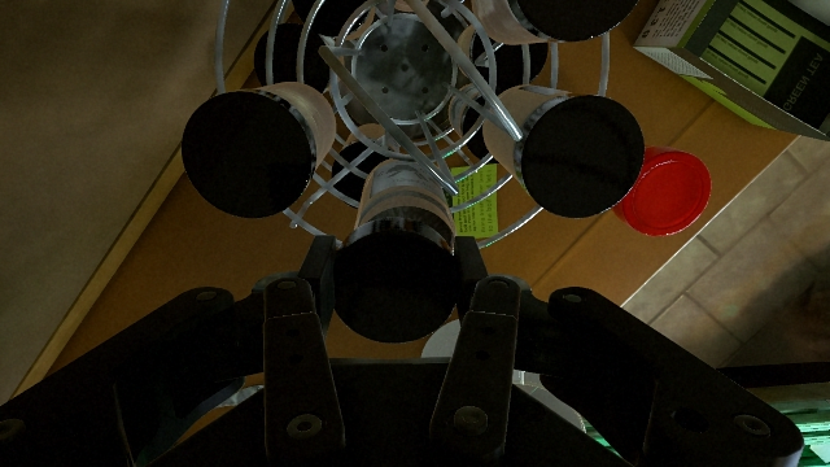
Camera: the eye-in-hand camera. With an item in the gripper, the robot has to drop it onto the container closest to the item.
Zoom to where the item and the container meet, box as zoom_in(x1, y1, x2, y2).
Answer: zoom_in(260, 120, 510, 370)
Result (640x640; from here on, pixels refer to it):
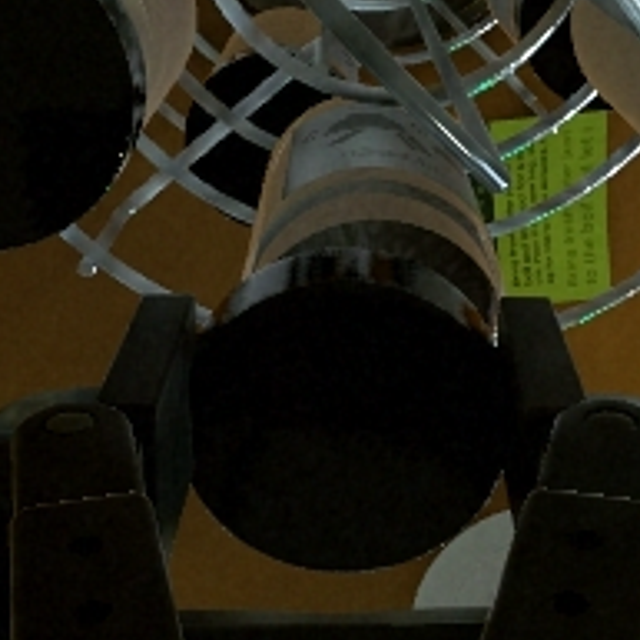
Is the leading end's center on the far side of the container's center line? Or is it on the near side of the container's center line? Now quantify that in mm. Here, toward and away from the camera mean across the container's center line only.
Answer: 2.7 mm to the far side
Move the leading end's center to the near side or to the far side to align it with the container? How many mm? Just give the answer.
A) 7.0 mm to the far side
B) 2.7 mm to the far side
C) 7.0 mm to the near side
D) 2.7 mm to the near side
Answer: D
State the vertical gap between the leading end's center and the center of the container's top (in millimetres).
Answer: 23.7
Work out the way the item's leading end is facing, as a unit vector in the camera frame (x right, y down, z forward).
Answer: [-0.03, -0.40, 0.91]
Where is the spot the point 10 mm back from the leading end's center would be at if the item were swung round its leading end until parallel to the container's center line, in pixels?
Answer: (346, 424)
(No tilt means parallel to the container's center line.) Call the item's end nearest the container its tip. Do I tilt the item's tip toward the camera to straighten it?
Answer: No.
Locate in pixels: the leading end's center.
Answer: (346, 393)
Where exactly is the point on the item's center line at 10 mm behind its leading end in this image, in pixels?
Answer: (345, 428)
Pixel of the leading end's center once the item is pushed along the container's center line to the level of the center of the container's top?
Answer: (345, 330)
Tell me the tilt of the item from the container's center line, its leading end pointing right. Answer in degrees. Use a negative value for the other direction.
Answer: 0.9
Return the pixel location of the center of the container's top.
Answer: (373, 314)
